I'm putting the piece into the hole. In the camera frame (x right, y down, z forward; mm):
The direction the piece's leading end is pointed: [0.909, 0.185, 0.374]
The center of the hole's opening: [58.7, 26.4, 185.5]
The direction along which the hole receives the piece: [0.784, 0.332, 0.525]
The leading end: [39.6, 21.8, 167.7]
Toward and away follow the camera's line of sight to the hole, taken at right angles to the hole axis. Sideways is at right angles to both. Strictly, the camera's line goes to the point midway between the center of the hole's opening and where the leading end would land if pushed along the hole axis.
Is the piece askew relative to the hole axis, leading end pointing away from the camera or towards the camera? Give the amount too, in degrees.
Towards, 9.6 degrees
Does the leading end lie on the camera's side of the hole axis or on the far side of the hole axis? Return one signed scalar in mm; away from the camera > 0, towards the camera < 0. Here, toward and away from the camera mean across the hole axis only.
-5.0
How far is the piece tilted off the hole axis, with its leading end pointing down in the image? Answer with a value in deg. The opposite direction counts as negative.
-10.3
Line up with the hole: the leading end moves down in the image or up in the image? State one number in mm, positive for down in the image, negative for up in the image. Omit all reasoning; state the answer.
-3.3
